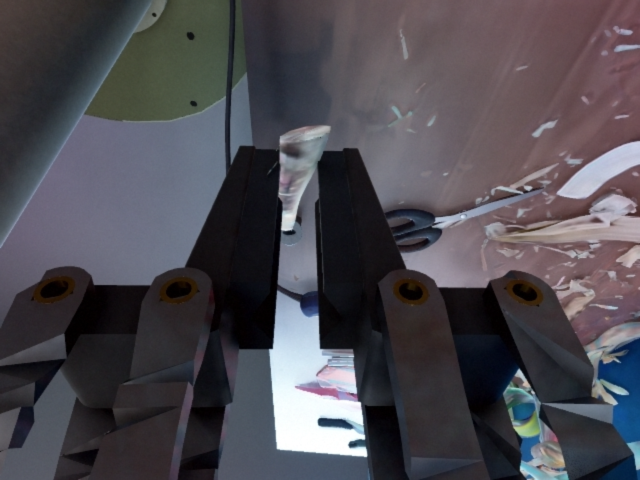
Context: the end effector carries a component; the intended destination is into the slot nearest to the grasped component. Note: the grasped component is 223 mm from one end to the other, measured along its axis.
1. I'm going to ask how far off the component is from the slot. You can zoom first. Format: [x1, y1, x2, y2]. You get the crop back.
[240, 170, 340, 270]
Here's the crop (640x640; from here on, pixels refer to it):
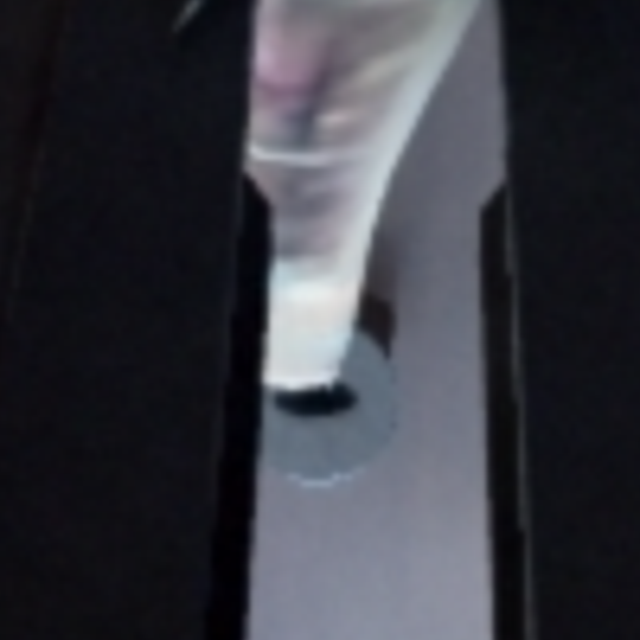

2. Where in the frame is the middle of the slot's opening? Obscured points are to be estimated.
(315, 399)

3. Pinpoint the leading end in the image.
(299, 372)

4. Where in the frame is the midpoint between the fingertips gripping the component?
(377, 98)

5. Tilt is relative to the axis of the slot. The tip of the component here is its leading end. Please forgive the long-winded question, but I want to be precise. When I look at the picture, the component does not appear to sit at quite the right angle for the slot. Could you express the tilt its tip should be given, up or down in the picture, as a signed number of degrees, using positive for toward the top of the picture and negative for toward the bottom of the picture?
+4°

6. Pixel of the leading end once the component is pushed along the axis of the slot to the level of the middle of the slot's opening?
(298, 376)

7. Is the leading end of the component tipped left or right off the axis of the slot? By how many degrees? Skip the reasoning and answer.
Left, 1°

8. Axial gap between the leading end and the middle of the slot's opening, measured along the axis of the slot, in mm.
Hard to tell when looking along the axis: about 0 to 24 mm. A side view would help.

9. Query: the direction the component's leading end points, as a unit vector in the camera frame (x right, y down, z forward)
[-0.10, 0.06, 0.99]

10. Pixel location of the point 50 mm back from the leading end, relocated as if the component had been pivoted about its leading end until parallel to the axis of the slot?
(301, 358)

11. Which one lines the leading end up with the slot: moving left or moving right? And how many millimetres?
Right, 2.1 mm

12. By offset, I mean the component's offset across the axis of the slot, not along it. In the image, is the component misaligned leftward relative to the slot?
Yes

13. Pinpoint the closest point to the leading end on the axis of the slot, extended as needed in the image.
(317, 396)

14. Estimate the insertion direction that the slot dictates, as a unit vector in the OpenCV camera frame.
[-0.09, 0.00, 1.00]

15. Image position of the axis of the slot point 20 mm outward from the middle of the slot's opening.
(317, 395)

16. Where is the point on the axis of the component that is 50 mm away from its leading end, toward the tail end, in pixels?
(309, 326)

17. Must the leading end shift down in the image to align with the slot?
Yes

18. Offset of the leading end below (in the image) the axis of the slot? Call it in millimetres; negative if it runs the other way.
-2.8
